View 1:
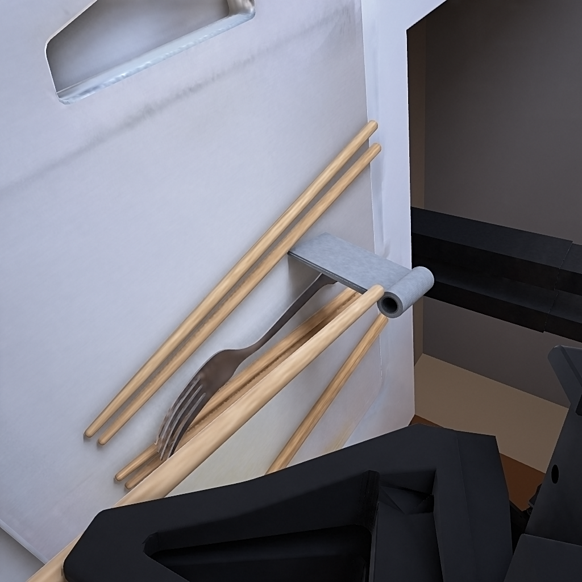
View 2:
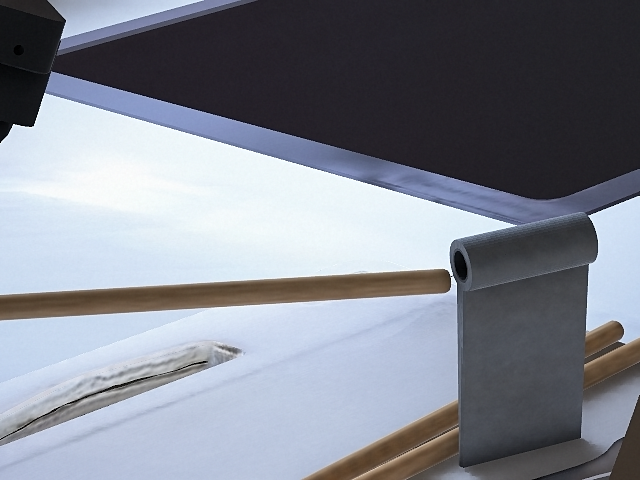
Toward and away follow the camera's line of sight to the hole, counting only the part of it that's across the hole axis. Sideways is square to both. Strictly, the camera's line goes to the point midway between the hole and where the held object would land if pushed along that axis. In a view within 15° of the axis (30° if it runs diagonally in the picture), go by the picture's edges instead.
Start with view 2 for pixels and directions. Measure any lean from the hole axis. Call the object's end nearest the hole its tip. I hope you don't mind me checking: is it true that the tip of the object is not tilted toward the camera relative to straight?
No

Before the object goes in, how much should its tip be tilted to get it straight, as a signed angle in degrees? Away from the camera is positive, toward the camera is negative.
+2°

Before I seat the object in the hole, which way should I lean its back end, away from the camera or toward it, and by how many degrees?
Toward the camera, by 2 degrees.

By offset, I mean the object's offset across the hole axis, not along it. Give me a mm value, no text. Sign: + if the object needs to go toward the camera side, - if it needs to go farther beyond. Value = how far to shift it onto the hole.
8.7

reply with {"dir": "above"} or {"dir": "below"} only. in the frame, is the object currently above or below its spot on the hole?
{"dir": "below"}

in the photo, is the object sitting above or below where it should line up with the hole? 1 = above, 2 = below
2

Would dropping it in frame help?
No

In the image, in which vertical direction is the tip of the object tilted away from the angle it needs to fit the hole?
Down
